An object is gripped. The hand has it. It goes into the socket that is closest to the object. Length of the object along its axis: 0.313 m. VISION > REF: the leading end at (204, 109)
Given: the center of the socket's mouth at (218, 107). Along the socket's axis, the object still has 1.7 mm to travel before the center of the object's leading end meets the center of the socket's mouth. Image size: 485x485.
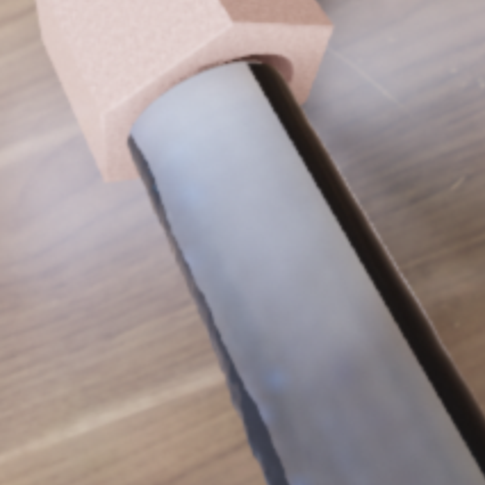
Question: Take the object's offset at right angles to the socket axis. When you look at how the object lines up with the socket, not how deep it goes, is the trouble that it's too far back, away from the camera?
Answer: No
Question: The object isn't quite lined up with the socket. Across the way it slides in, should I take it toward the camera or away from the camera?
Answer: away
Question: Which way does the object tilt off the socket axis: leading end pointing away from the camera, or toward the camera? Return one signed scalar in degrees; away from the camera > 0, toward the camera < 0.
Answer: 0
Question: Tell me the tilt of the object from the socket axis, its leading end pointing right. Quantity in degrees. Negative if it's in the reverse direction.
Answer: 2
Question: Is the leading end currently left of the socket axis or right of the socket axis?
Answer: left
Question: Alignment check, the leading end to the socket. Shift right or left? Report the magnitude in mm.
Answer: 3.5 mm right
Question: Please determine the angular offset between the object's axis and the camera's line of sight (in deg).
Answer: 65
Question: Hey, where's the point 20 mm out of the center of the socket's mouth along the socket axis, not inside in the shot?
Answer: (251, 166)
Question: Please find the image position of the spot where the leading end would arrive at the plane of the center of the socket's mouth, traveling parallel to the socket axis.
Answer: (202, 104)
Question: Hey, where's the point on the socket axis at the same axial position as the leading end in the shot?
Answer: (220, 112)
